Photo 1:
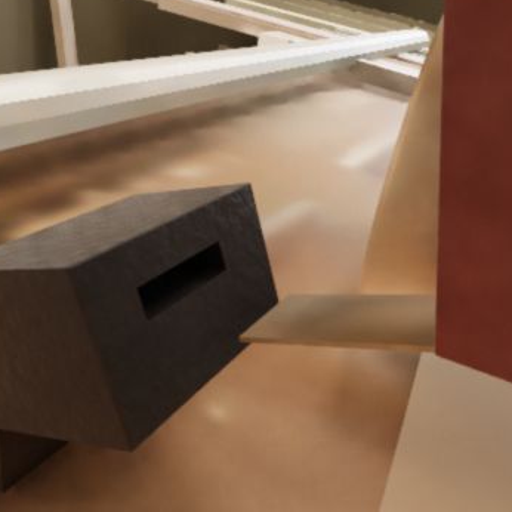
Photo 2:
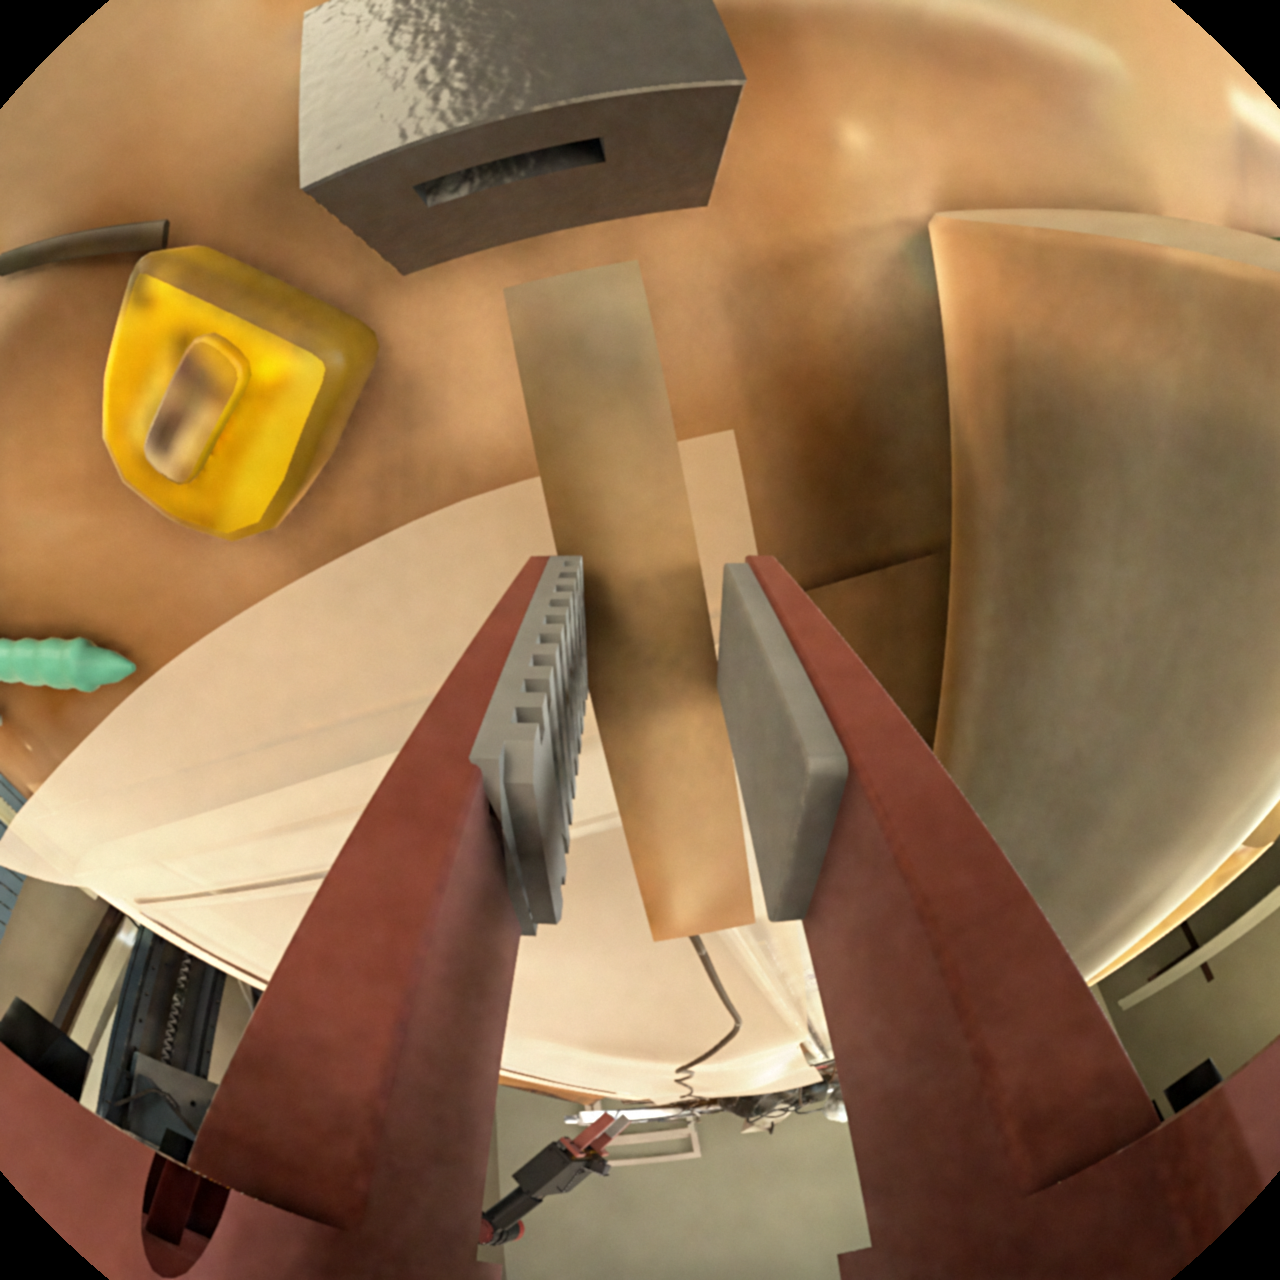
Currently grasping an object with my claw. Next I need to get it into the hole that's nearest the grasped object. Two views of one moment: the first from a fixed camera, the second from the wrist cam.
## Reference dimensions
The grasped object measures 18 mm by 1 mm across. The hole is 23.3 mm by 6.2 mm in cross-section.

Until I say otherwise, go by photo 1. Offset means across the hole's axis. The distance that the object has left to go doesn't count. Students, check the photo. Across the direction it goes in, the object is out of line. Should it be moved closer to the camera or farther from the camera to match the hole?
Closer
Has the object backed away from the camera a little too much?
Yes
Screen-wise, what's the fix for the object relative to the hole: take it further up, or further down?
Take it further up on the screen.
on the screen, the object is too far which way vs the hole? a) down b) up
a
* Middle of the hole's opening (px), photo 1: (186, 277)
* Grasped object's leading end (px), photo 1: (266, 316)
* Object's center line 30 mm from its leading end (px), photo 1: (418, 320)
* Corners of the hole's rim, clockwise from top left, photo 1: (136, 288), (218, 241), (226, 269), (147, 321)
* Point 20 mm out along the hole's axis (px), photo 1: (276, 276)
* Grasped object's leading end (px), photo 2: (570, 273)
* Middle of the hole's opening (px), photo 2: (510, 169)
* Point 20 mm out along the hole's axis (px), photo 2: (537, 306)
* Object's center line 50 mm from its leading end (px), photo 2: (644, 636)
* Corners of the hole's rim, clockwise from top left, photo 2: (411, 186), (603, 136), (605, 161), (427, 207)
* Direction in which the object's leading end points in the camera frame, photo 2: [-0.20, -0.95, -0.25]
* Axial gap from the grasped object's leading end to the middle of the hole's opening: 12.8 mm
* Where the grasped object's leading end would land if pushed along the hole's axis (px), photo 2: (553, 196)
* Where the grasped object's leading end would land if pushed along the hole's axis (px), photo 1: (212, 314)
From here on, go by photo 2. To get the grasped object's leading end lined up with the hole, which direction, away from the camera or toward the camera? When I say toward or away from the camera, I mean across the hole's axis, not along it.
Toward
